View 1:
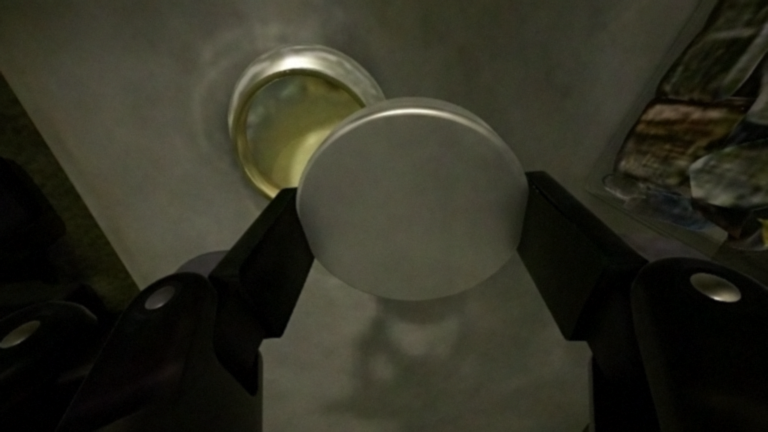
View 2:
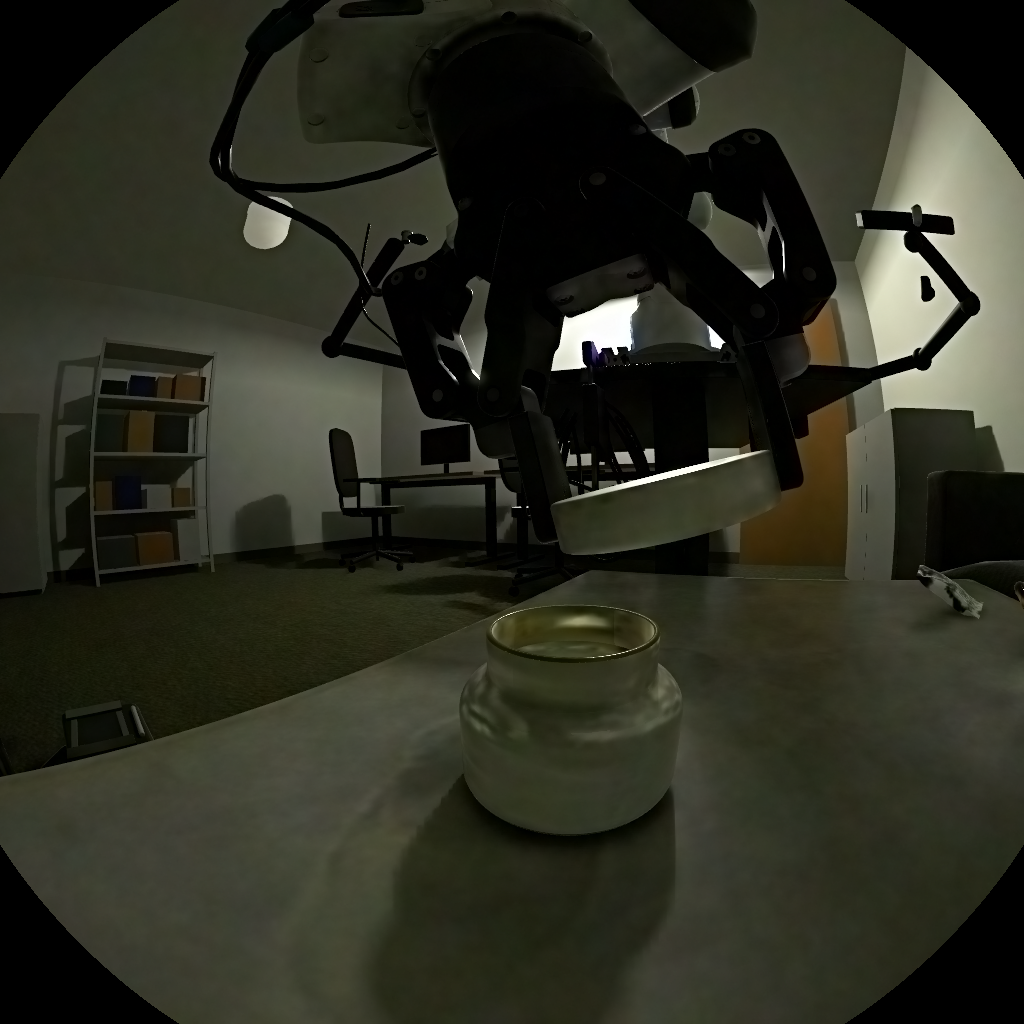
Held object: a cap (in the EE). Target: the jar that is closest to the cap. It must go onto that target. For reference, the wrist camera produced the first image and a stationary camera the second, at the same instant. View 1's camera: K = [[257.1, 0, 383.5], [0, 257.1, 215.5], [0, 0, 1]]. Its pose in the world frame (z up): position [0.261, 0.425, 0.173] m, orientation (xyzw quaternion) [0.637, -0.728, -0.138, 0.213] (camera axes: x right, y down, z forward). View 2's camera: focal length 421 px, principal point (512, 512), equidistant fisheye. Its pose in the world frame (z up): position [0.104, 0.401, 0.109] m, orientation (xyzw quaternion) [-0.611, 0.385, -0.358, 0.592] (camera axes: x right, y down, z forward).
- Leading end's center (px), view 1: (408, 204)
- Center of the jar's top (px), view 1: (309, 151)
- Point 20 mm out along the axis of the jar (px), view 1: (302, 166)
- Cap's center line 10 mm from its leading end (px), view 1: (408, 223)
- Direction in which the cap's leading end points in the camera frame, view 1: [0.08, -0.56, 0.82]
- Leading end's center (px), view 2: (671, 521)
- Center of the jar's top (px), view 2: (573, 626)
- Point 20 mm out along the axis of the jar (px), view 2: (573, 569)
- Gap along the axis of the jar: 36.9 mm
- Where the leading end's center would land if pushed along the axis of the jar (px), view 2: (665, 647)
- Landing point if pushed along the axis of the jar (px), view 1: (390, 168)
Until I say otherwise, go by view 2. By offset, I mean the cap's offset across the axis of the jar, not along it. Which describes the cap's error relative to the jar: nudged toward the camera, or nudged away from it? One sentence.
It's nudged toward the camera.
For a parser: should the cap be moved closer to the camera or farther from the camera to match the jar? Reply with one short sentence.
It should be moved farther from the camera.
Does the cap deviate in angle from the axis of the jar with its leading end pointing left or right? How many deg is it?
Right, 13°
